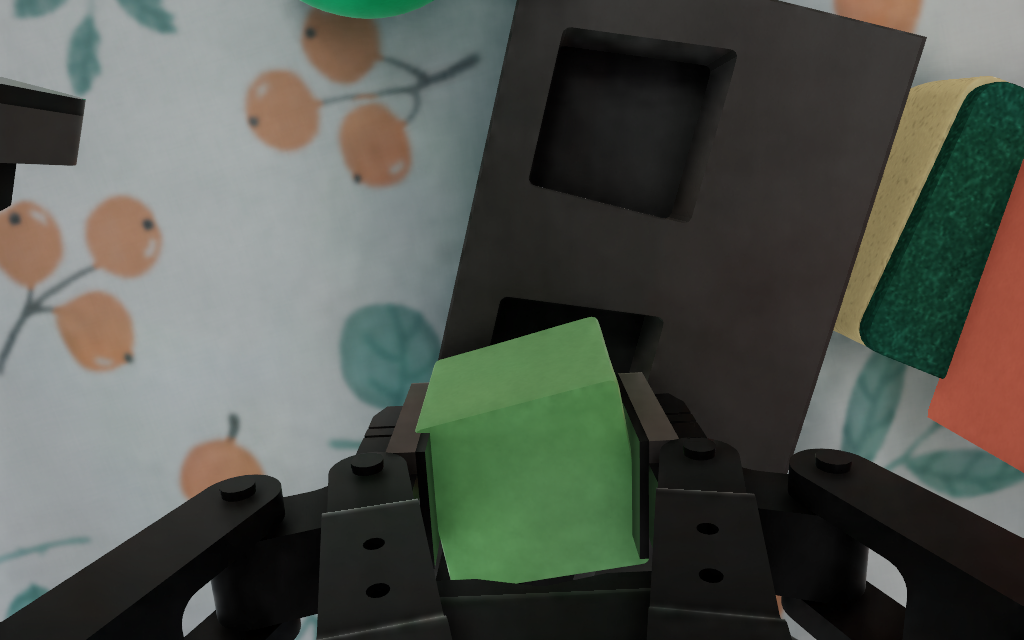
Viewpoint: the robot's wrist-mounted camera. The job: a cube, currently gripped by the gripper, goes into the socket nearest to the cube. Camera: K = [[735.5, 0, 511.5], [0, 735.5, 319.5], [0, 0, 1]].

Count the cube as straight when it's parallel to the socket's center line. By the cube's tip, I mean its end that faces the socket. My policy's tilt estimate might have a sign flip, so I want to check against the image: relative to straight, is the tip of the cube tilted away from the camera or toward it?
The tip is tilted toward the camera.
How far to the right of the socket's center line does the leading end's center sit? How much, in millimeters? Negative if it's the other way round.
-9
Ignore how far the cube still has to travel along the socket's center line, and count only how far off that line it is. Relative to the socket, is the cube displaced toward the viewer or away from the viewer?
Away from the viewer
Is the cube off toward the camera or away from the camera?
away from the camera
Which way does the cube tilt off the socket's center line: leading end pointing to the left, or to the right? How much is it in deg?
0°
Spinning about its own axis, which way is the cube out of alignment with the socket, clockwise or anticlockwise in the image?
It's out anticlockwise.
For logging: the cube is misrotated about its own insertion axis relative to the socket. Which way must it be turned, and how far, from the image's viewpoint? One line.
clockwise 24 degrees
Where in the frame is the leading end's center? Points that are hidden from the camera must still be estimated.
(528, 408)
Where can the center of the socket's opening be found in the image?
(565, 378)
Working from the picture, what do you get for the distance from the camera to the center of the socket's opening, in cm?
17.6 cm
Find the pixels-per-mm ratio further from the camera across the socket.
4.1
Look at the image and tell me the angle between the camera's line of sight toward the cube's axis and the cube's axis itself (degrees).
22
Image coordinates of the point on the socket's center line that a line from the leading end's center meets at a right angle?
(567, 387)
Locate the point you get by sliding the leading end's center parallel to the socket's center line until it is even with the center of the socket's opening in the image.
(528, 398)
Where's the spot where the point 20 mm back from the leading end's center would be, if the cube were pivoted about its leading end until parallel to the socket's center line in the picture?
(530, 438)
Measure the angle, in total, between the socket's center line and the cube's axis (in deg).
5
